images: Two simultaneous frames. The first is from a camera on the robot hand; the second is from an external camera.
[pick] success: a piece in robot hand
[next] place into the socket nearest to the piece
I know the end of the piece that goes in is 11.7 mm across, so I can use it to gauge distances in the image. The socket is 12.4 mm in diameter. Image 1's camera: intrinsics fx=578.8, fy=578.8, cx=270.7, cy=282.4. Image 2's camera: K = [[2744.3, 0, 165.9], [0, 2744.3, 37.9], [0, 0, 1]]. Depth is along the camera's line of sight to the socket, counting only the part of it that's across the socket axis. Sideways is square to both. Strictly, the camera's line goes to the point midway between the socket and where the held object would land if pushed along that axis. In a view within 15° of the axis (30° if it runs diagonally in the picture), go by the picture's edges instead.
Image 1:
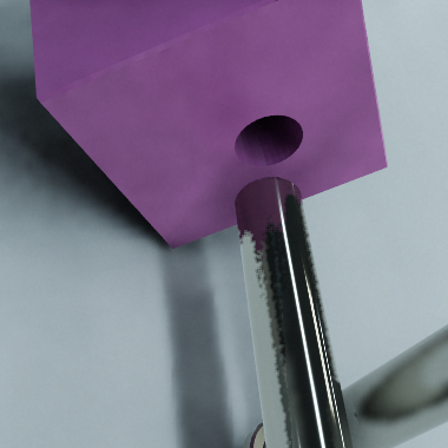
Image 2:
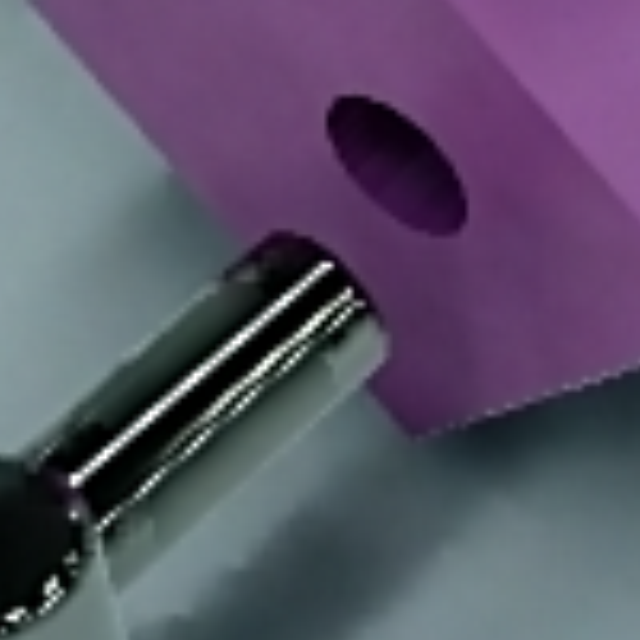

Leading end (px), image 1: [267, 195]
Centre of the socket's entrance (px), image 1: [269, 141]
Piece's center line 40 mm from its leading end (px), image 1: [304, 417]
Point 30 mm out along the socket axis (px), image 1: [316, 287]
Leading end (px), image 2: [335, 290]
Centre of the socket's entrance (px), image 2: [395, 166]
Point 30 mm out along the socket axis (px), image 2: [101, 456]
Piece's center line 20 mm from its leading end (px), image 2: [120, 476]
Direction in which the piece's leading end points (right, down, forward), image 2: [0.73, -0.58, 0.36]
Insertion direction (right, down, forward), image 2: [0.66, -0.60, 0.45]
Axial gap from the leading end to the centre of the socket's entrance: 0.81 cm
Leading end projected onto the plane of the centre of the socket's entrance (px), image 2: [408, 216]
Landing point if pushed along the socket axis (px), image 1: [256, 161]
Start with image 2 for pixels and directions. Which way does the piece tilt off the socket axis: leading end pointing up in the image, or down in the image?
Down
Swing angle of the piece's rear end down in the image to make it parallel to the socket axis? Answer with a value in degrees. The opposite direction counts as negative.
+3.9
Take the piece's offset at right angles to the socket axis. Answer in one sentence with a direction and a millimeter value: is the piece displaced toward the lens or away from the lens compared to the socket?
It is displaced 4.0 mm away from the lens.
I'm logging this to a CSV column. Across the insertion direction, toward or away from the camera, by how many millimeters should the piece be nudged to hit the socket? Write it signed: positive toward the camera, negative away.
4.0
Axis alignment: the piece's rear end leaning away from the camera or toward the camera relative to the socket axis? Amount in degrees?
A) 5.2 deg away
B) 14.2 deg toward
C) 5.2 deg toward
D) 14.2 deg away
A
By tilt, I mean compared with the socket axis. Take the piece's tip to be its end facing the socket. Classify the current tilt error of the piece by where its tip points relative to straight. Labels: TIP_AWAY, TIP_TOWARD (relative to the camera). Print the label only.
TIP_TOWARD
